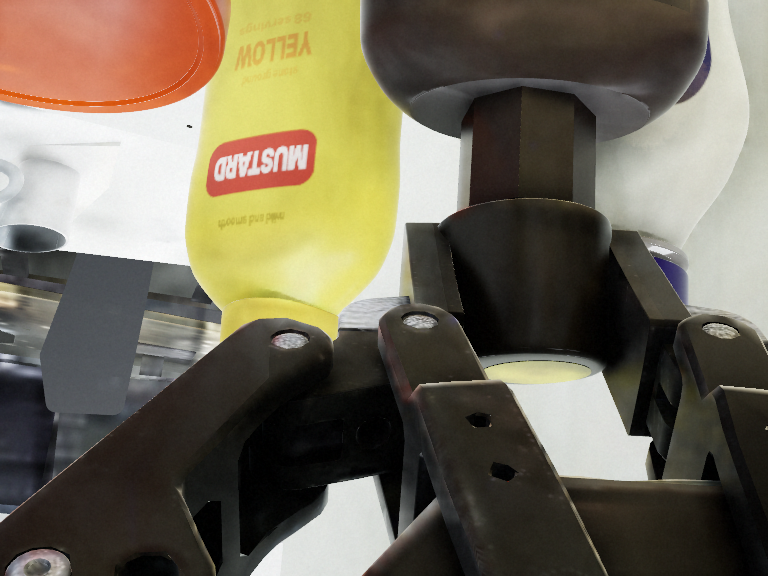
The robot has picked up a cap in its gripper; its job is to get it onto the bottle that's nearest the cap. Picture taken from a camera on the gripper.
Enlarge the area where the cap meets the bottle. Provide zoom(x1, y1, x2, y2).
zoom(350, 60, 650, 360)
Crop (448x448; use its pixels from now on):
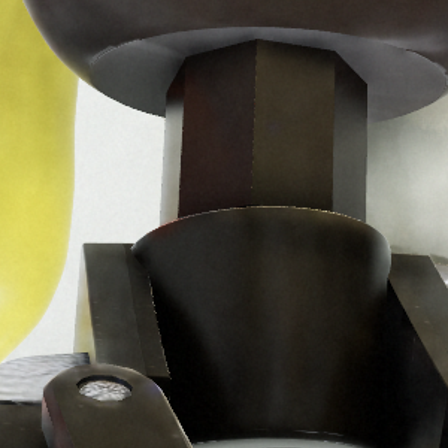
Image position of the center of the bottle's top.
[260, 243]
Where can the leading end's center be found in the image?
[257, 255]
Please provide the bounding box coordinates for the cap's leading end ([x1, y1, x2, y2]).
[128, 205, 390, 297]
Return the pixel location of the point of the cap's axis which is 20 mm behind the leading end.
[261, 412]
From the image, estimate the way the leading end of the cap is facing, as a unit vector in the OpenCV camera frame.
[0.02, -0.96, 0.30]
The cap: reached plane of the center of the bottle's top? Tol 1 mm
No
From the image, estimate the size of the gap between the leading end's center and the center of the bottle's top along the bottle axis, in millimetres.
4.0 mm
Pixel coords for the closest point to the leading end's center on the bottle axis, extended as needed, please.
[259, 273]
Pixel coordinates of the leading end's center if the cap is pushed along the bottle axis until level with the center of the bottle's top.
[258, 225]
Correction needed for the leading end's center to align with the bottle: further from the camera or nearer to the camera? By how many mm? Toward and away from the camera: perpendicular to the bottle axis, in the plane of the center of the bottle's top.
Further, 6.5 mm
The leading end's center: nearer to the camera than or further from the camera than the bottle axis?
Nearer
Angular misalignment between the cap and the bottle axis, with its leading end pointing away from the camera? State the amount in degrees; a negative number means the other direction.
0
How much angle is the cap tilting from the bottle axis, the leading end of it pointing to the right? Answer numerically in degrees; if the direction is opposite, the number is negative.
-3
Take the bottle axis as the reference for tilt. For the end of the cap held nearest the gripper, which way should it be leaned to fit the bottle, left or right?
left
